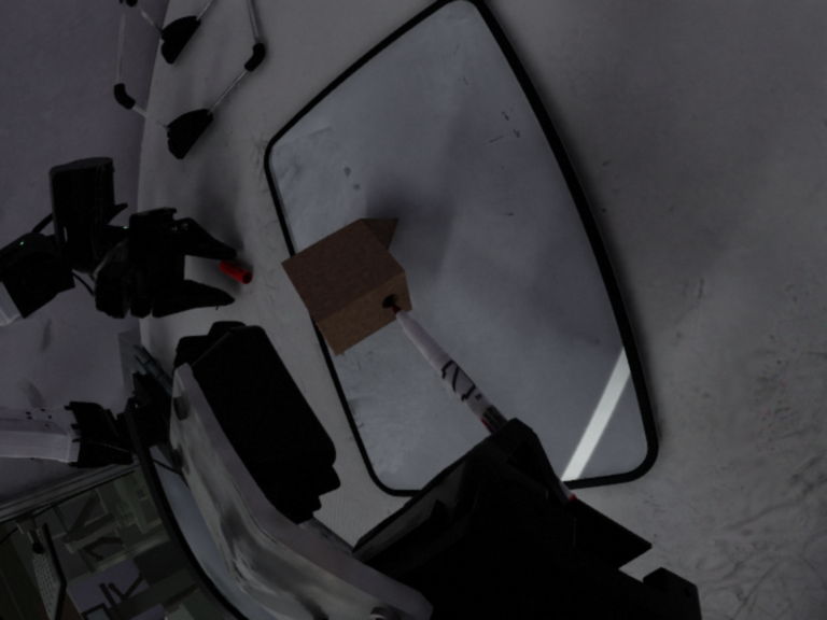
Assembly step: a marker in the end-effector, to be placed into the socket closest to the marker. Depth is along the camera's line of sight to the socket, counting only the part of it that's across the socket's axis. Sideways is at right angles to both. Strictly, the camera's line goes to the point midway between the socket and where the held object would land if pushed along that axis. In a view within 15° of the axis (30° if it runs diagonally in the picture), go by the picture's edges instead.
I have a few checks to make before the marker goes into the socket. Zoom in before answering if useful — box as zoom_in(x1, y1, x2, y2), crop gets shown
zoom_in(340, 260, 450, 370)
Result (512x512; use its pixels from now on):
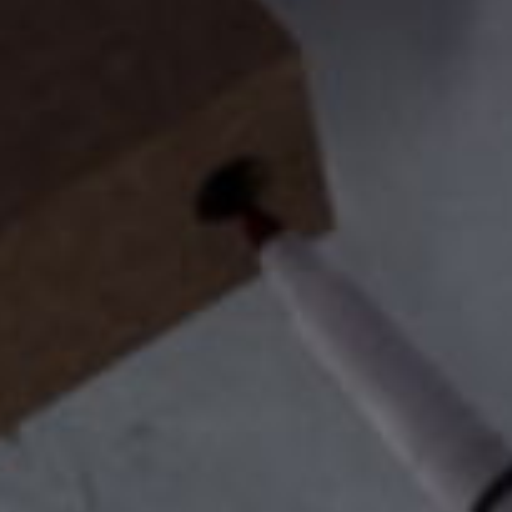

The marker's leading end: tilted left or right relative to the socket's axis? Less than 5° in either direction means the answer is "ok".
ok

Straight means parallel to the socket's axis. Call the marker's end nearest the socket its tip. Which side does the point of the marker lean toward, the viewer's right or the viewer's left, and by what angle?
The viewer's left, 2°

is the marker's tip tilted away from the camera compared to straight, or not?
no

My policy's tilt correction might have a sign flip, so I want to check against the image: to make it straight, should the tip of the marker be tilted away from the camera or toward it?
The tip should be tilted away from the camera.

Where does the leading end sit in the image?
[242, 206]

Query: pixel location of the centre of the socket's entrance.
[234, 189]

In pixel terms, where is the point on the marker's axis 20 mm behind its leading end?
[355, 337]

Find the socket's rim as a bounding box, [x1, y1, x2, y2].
[195, 154, 272, 222]

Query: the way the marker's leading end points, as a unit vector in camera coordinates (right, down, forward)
[-0.60, -0.67, 0.45]

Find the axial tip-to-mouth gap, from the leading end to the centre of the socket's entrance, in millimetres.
2.2

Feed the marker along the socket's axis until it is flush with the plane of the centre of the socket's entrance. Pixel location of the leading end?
[231, 193]

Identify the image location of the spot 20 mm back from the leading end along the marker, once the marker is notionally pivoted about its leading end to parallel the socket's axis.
[346, 338]
